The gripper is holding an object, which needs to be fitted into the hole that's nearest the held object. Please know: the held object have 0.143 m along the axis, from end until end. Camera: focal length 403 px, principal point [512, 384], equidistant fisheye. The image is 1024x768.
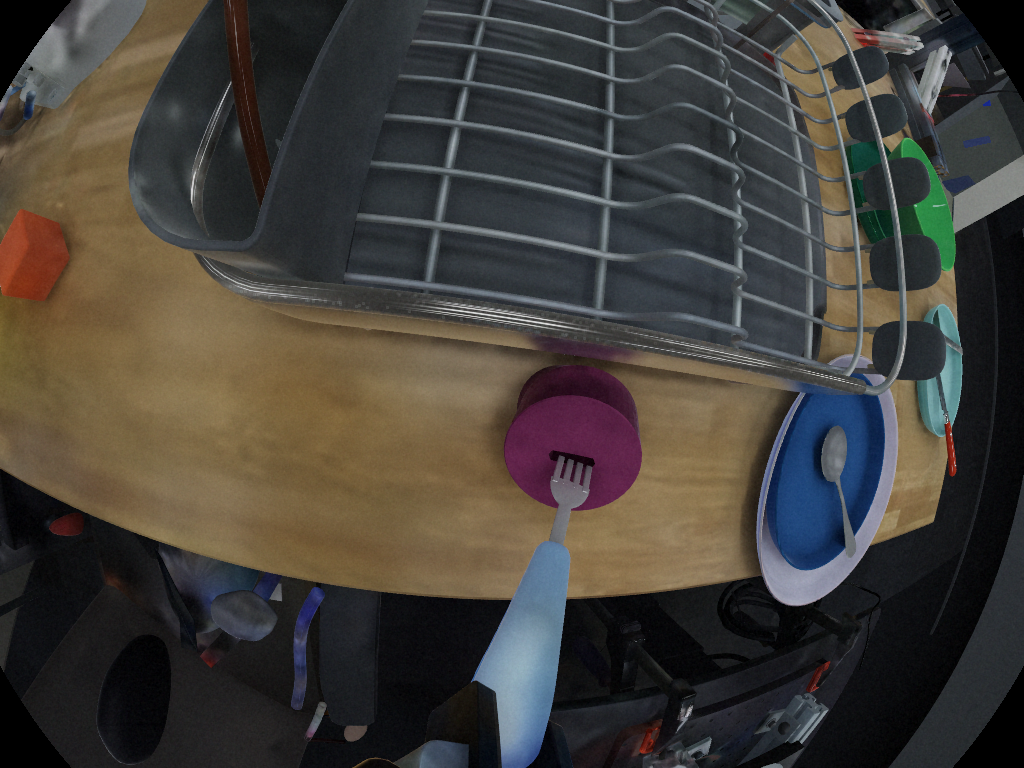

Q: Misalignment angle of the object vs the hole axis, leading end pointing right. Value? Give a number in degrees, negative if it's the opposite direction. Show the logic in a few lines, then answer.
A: Leading end at [575, 461]
50 mm back along its center line: [558, 536]
If it were straight, that would be at [564, 533]
The difference has a component of 5.1 px left
At about 2.54 px/mm, that's 5.1 / 2.54 = 2.0 mm
Its back end leans asin(2.0 / 50) = 2° that way, so its leading end points right
Answer: 2
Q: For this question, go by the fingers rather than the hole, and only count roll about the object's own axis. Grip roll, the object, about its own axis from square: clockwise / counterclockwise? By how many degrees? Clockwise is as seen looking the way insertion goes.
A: counterclockwise, 24°
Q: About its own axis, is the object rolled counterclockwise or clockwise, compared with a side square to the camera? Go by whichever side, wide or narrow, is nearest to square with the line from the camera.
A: clockwise
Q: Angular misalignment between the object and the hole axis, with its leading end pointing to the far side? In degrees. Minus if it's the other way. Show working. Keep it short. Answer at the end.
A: If it were straight, the object would be seen about 35° from end-on
It's seen about 38° from end-on
Its back end leans 38 - 35 = 3° to the far side, so its leading end points to the near side
Answer: -3
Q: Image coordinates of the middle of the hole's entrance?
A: [571, 459]
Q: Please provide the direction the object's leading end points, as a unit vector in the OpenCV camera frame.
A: [0.26, -0.44, 0.86]
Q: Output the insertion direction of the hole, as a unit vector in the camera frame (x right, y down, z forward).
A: [0.22, -0.40, 0.89]
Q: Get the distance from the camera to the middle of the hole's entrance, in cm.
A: 19.9 cm
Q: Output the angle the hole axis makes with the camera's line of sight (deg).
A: 35°
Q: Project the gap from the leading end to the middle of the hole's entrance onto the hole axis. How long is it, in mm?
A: 0.8 mm
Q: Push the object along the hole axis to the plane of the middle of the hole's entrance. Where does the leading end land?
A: [575, 460]
